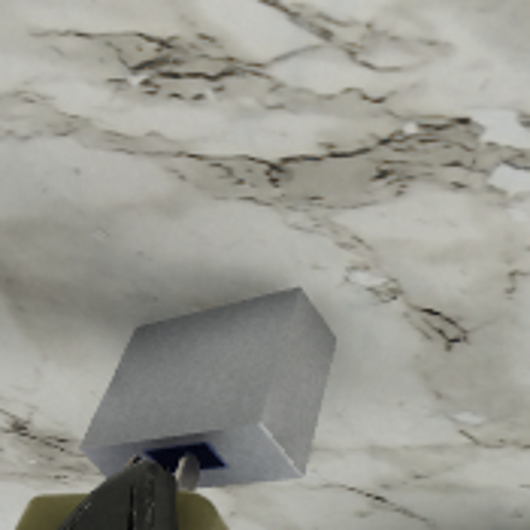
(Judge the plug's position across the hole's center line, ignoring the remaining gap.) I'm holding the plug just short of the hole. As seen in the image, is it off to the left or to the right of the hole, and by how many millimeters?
To the left, 3 mm

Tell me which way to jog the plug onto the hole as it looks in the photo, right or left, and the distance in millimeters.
Right, 3 millimeters

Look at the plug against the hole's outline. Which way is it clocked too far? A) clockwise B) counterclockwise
A

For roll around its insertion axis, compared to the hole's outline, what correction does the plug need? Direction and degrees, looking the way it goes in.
Counterclockwise 8°

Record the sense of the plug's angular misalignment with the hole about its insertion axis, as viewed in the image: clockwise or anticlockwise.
clockwise
